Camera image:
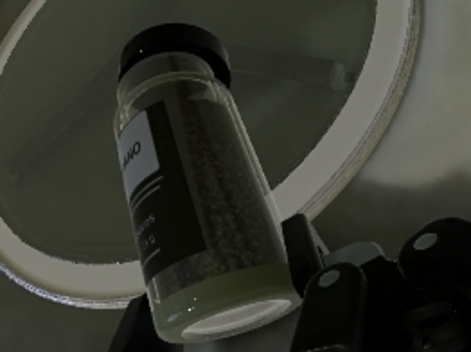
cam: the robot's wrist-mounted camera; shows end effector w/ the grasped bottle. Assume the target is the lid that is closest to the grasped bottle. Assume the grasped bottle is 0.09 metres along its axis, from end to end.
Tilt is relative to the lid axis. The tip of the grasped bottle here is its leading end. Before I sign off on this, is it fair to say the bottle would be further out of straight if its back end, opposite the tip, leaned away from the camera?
No
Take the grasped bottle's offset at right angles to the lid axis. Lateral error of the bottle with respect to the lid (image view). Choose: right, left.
Left
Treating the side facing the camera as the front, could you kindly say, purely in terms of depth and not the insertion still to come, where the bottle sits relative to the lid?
In front of it
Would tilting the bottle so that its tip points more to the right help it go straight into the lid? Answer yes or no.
yes
